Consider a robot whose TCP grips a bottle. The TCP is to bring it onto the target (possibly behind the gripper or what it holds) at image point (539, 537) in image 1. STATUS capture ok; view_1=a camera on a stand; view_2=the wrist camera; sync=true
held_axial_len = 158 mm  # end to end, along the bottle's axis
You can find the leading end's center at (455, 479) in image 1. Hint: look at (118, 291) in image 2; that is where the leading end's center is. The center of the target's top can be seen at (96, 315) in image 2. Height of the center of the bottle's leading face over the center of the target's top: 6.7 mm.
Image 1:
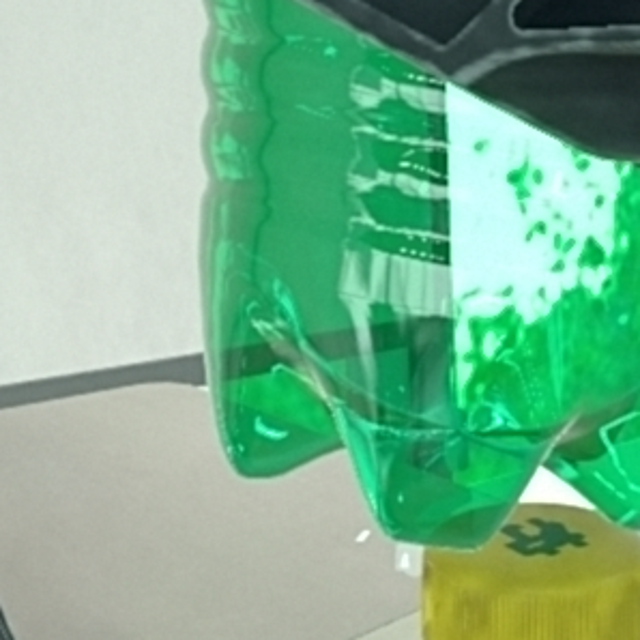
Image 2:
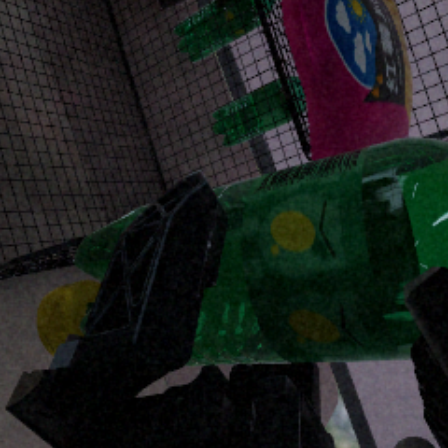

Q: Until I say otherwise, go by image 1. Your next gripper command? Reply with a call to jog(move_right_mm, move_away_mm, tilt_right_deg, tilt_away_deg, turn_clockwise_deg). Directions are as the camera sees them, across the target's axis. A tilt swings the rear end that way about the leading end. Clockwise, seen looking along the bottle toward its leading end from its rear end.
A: jog(10.4, -2.0, -6, -3, 0)
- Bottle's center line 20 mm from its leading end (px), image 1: (472, 313)
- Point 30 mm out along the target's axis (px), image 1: (544, 291)
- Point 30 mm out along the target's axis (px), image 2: (158, 298)
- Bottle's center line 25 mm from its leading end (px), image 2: (170, 283)
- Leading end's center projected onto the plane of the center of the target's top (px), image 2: (105, 295)
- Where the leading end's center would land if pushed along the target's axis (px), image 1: (456, 529)
